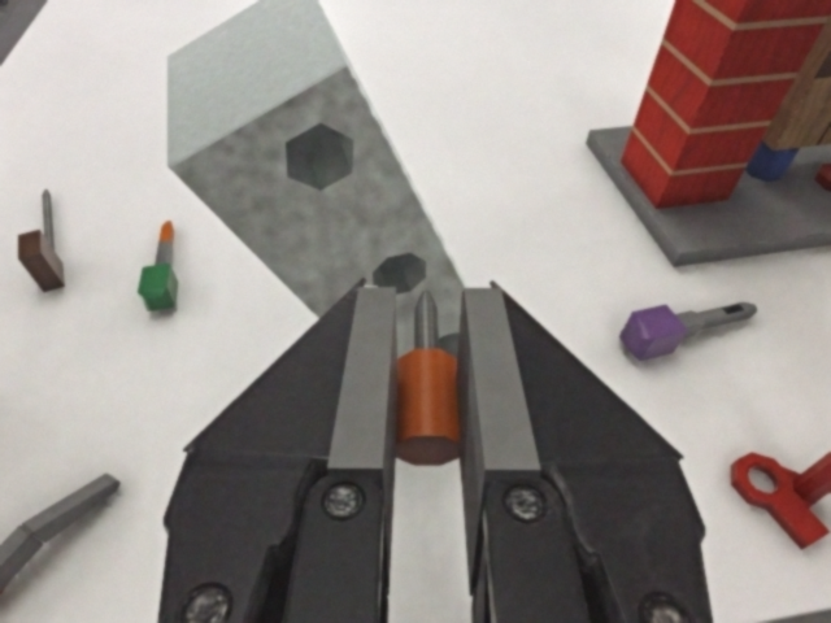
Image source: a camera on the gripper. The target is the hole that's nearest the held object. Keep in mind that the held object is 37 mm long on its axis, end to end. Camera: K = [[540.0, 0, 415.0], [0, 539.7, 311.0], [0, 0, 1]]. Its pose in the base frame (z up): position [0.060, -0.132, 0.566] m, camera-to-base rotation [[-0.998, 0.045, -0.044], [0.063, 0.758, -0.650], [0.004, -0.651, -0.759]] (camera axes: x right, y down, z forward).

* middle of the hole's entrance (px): [399, 275]
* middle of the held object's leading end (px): [425, 292]
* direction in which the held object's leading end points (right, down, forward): [0.00, -0.77, 0.64]
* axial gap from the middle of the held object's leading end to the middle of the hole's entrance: 13.2 mm
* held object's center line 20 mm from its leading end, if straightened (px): [456, 365]
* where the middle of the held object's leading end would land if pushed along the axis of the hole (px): [408, 252]
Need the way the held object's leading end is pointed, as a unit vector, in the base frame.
[-0.06, -1.00, 0.02]
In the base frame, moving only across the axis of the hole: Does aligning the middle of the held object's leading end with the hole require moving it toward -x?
no
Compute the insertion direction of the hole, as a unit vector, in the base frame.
[0.23, -0.97, 0.00]
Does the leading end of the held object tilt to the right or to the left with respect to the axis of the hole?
right
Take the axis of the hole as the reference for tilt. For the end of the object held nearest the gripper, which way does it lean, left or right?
left
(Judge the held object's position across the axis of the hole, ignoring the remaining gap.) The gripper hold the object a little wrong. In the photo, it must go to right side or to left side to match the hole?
Left side
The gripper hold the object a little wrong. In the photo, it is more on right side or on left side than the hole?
Right side
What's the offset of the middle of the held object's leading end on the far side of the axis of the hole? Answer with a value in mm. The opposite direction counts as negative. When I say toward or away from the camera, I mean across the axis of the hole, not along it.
-6.0
